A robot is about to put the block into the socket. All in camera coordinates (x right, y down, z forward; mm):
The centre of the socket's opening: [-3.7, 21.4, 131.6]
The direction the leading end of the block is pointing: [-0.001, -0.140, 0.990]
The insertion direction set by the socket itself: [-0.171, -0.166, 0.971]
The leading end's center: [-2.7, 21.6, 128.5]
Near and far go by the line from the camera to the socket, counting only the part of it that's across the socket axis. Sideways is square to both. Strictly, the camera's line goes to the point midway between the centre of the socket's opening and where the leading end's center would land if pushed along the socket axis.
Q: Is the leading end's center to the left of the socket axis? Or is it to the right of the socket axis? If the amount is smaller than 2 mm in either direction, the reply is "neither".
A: neither
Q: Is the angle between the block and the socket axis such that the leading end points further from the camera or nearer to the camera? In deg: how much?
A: Further, 5.4°
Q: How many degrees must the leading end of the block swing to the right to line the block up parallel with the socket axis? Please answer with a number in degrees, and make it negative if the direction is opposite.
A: -8.3
